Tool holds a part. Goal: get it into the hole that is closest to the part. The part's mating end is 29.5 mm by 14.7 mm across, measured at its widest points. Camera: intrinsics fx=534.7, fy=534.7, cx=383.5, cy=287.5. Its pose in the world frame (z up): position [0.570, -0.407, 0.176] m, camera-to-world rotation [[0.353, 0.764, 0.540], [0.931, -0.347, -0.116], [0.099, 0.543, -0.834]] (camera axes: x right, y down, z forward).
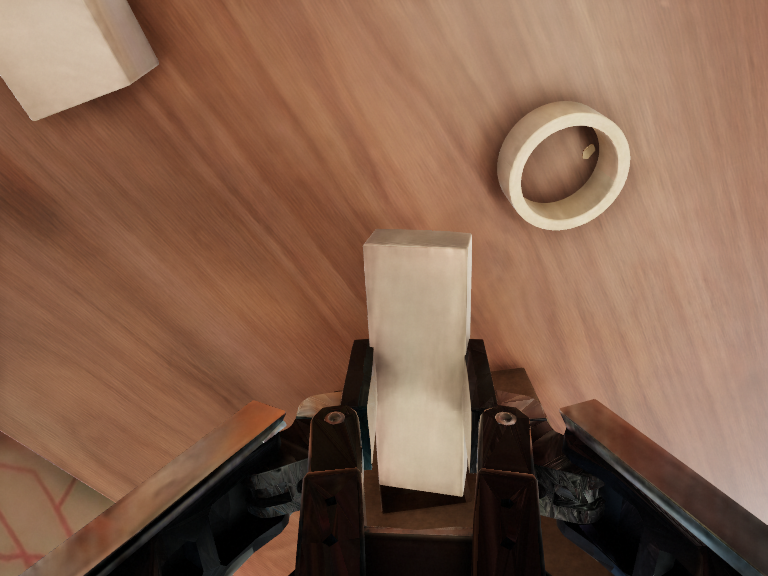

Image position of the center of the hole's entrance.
(423, 486)
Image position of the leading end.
(423, 476)
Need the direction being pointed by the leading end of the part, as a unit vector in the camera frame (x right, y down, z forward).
[0.06, 0.91, 0.42]
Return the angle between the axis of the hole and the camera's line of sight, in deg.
36
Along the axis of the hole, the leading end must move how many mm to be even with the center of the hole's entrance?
6.2 mm
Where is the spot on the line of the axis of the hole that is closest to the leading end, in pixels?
(422, 475)
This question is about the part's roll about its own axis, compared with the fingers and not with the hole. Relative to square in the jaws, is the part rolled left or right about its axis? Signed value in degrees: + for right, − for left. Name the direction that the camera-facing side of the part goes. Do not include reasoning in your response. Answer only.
-10
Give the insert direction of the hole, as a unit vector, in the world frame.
[0.96, -0.28, 0.00]
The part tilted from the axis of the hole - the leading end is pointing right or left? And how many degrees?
1 degree left
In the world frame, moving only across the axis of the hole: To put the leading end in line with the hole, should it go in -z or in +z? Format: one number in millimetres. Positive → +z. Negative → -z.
-0.2
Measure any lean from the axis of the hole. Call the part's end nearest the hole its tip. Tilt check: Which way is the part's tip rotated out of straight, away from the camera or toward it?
The tip is rotated 9° toward the camera.
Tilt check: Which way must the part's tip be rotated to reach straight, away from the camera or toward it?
The tip must be rotated 9° away from the camera.
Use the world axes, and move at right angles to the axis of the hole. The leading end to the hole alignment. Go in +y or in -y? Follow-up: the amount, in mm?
0.3 mm -y
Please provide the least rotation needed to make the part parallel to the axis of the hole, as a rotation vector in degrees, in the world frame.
[2, 8, 2]
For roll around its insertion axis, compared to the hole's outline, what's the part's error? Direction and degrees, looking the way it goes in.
Clockwise 18°
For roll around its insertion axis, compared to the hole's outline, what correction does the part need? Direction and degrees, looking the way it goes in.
Counterclockwise 18°
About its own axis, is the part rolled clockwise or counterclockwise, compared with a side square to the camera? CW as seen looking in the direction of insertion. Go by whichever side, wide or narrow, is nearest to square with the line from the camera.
Clockwise
